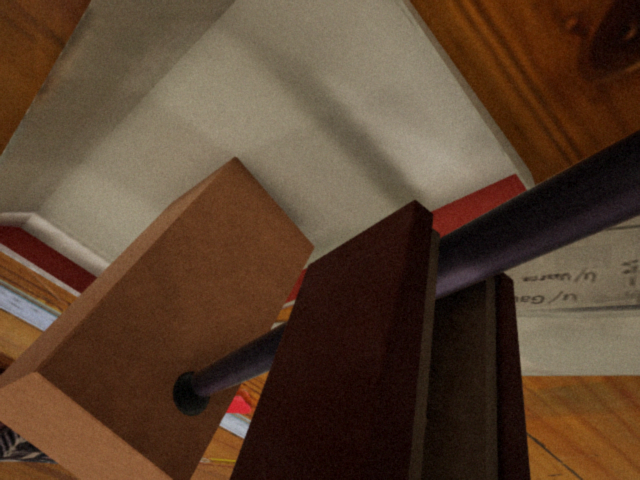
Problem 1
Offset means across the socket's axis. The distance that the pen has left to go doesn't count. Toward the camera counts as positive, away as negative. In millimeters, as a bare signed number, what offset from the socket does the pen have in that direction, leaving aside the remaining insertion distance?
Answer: -1.1
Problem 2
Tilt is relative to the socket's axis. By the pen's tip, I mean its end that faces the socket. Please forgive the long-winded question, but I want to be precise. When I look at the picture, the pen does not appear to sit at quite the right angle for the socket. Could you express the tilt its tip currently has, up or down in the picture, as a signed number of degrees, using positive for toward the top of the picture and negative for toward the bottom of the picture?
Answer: -4°
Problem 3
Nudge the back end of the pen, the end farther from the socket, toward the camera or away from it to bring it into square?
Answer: Away from it
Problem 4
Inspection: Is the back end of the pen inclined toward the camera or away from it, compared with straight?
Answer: The back end is inclined 7° toward the camera.
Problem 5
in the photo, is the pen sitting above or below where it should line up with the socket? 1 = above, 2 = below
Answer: 1
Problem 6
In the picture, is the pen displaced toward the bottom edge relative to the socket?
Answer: No
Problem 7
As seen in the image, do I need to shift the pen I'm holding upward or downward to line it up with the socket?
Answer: downward
